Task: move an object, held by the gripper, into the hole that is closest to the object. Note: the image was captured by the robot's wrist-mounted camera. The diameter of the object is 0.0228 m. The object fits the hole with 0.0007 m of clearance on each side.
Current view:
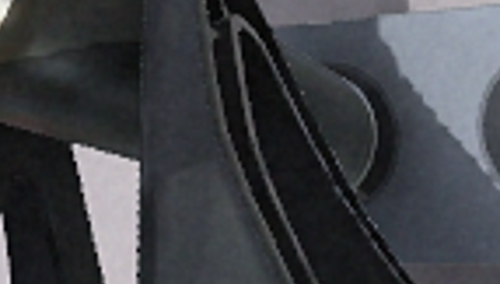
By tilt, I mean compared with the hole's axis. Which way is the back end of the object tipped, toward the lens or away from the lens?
Toward the lens
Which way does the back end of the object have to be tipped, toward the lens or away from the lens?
Away from the lens
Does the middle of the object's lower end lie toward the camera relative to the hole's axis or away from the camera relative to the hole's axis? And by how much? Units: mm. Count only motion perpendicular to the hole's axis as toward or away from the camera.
Away, 0.1 mm
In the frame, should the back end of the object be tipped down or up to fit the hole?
down
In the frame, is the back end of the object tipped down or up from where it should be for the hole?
up
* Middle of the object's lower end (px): (311, 138)
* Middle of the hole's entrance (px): (327, 138)
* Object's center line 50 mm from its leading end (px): (168, 77)
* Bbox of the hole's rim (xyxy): [264, 68, 394, 210]
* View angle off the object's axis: 24°
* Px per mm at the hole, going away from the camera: 5.4
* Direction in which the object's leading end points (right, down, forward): [0.42, 0.26, 0.87]
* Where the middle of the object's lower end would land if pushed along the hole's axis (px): (327, 139)
